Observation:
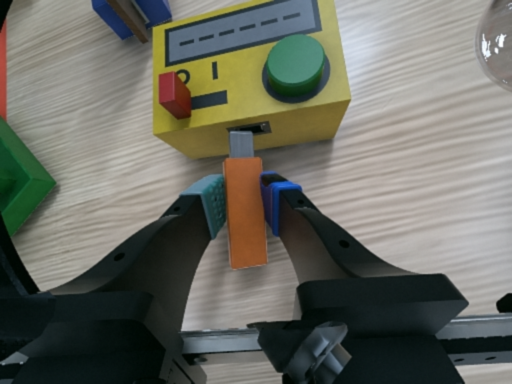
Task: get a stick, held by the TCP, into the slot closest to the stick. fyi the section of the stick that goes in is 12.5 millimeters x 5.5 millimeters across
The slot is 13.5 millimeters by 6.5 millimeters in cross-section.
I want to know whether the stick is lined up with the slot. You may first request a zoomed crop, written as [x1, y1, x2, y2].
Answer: [170, 90, 310, 230]
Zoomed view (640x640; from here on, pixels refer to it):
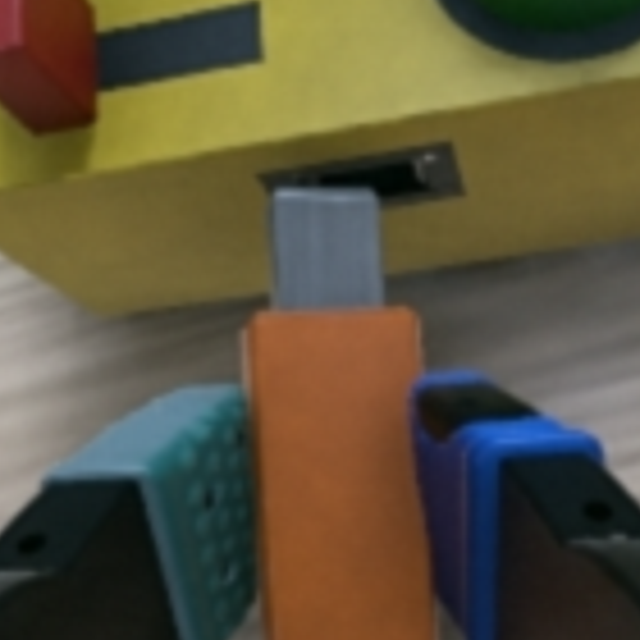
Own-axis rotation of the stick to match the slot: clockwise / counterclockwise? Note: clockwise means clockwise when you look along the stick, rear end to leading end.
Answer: counterclockwise
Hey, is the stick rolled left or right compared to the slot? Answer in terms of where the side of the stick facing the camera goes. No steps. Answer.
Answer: right
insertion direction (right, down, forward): [-0.09, -0.98, 0.17]
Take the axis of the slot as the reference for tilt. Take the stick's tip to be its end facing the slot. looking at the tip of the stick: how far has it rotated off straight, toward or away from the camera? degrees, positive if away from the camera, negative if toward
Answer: -13°
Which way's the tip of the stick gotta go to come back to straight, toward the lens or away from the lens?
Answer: Away
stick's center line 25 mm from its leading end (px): x=334, y=407
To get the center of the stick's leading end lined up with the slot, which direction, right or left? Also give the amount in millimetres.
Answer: 5.3 mm right
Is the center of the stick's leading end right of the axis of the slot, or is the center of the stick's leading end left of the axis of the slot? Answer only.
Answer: left
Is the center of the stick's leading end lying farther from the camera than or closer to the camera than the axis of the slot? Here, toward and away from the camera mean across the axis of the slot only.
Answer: closer
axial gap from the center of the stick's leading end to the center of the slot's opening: 4.6 mm
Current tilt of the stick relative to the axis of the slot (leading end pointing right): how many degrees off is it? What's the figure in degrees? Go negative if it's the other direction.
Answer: 1
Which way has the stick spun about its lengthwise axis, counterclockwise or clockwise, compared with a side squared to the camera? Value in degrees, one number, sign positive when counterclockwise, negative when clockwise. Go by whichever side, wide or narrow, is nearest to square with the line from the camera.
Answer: -10
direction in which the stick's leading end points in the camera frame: [-0.06, -1.00, -0.05]
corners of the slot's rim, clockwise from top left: x=300, y=181, x=417, y=161, x=426, y=189, x=316, y=207
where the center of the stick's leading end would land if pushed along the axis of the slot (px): x=317, y=155
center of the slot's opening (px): x=364, y=185
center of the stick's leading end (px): x=320, y=192
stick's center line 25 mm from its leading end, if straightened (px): x=337, y=401
